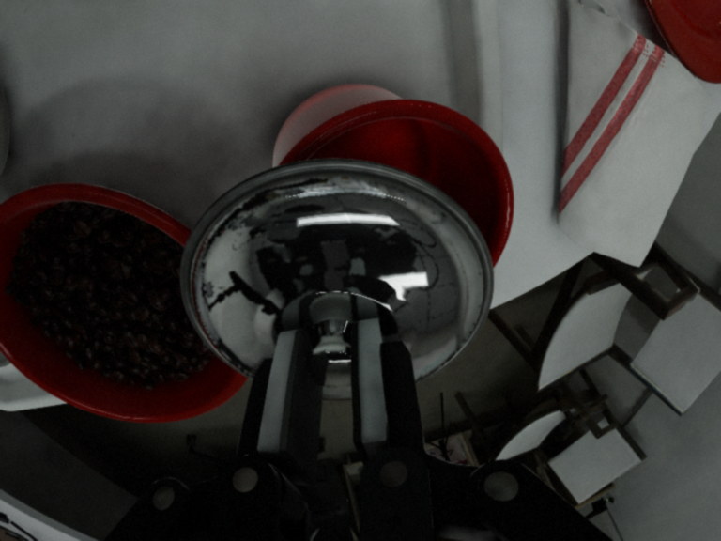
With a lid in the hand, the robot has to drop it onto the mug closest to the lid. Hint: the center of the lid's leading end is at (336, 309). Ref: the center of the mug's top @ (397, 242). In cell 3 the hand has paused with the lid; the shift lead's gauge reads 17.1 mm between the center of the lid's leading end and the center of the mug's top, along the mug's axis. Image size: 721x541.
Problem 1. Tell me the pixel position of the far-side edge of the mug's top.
(421, 327)

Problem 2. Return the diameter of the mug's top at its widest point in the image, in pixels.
266 px

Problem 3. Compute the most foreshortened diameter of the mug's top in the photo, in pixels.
219 px

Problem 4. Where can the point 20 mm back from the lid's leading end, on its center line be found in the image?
(334, 361)

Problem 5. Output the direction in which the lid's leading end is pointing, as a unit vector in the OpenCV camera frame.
[-0.03, -0.61, 0.79]

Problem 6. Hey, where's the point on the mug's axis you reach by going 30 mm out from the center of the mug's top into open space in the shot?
(429, 302)

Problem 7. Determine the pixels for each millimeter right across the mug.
3.0

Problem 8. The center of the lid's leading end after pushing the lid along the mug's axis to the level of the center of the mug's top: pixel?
(328, 274)

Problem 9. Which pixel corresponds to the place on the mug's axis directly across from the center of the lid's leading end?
(414, 273)

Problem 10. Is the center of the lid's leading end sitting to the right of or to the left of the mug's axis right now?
Left

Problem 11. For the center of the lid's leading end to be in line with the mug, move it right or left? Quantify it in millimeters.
Right, 25.4 mm

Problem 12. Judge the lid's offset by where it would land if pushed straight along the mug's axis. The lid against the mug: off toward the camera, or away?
away

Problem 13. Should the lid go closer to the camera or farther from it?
Closer

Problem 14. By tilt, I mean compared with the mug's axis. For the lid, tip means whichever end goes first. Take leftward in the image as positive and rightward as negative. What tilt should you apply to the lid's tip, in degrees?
10.3°

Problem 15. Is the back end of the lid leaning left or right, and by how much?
Left, 10.3°
